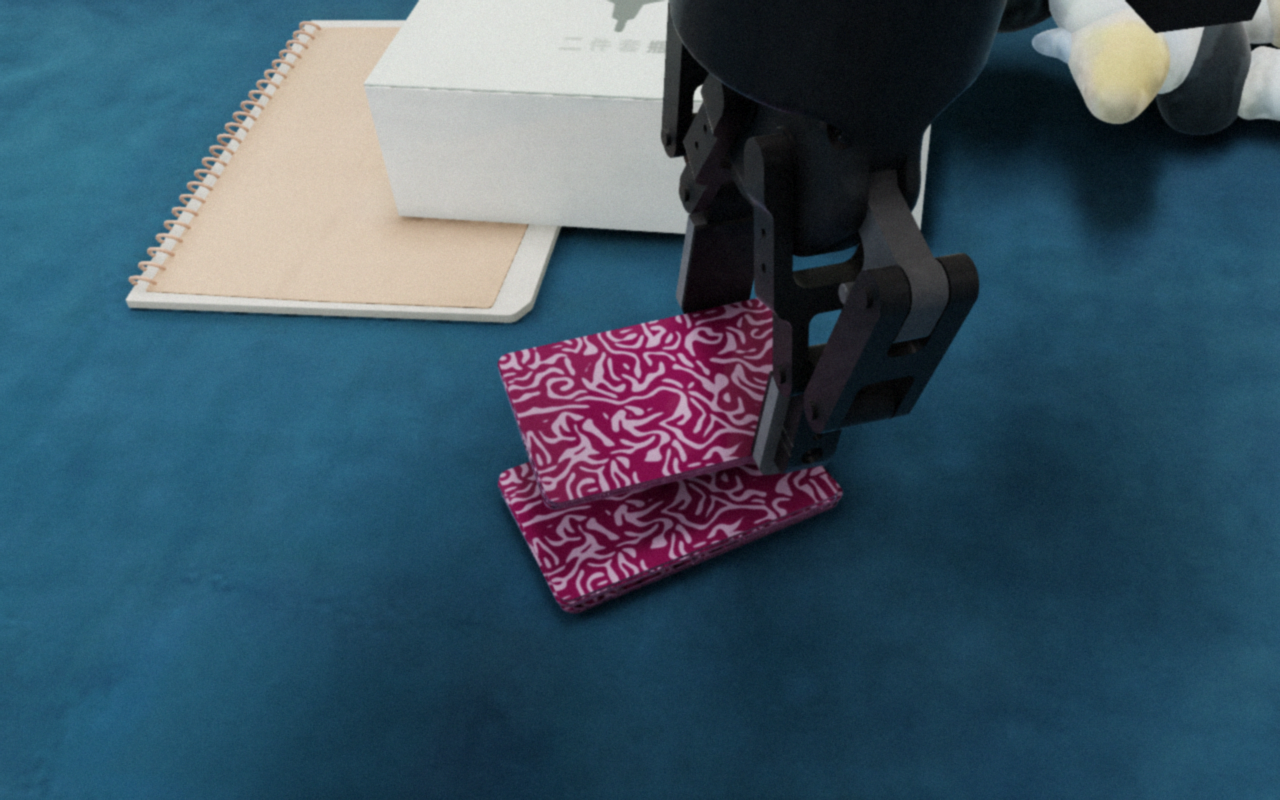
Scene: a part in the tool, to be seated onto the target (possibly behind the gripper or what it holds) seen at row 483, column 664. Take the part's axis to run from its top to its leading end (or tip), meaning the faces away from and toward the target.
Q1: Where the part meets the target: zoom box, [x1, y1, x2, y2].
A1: [340, 180, 860, 700]
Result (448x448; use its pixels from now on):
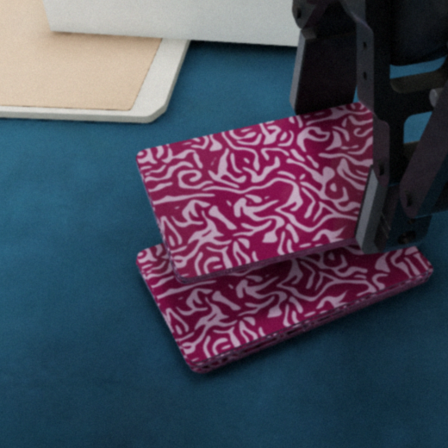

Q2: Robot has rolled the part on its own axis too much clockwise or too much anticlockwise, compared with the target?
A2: clockwise
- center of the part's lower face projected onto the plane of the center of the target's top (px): [285, 230]
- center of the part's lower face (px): [280, 191]
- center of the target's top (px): [279, 261]

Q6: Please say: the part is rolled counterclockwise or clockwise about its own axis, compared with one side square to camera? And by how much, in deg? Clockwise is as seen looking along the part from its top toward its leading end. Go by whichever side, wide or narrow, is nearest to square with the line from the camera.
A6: 22° counterclockwise
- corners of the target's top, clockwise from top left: [132, 252], [357, 170], [434, 270], [189, 367]

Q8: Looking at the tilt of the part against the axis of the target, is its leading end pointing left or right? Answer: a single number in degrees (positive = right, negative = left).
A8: -7

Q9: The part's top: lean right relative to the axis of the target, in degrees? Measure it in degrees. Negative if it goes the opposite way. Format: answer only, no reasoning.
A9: 7
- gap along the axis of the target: 18.6 mm

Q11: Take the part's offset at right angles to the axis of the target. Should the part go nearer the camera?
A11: Yes
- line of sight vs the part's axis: 40°

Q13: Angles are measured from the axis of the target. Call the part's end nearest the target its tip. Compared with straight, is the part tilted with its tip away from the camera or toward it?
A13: It's tilted with its tip away from the camera.

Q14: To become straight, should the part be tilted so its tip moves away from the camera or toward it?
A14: It should be tilted so its tip moves toward the camera.

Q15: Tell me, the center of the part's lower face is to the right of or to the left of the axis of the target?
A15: right

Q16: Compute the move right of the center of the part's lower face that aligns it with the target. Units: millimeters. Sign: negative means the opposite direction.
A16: -3.4
